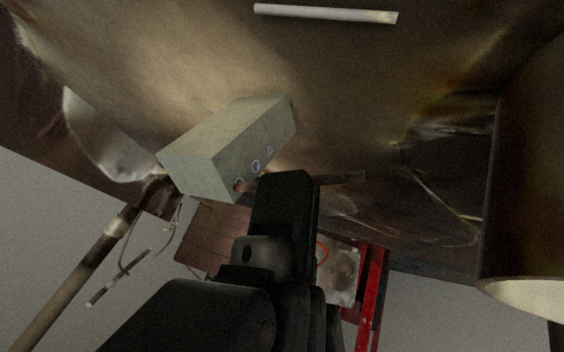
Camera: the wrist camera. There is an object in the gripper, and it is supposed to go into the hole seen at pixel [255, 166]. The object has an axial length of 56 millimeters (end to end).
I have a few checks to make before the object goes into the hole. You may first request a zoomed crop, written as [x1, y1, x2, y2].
[140, 140, 280, 280]
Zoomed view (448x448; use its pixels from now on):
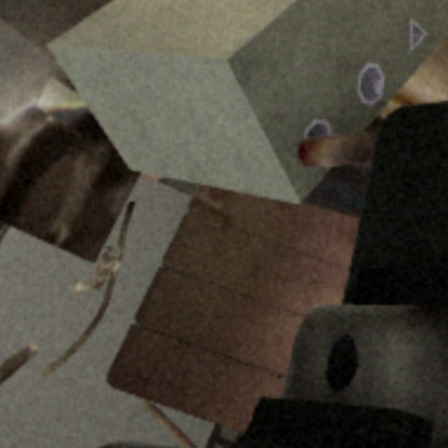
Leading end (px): [307, 152]
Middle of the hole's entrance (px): [371, 84]
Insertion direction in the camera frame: [-0.85, -0.09, 0.52]
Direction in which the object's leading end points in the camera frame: [-0.89, 0.09, 0.45]
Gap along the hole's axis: 5 mm
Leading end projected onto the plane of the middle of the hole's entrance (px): [281, 148]
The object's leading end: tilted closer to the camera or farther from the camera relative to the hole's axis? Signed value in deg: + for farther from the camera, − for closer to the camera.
-4
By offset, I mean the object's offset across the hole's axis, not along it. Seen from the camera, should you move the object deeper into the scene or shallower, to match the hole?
Deeper
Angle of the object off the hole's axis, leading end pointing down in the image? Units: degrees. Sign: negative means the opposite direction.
+11
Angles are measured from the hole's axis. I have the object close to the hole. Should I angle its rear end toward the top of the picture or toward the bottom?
Bottom
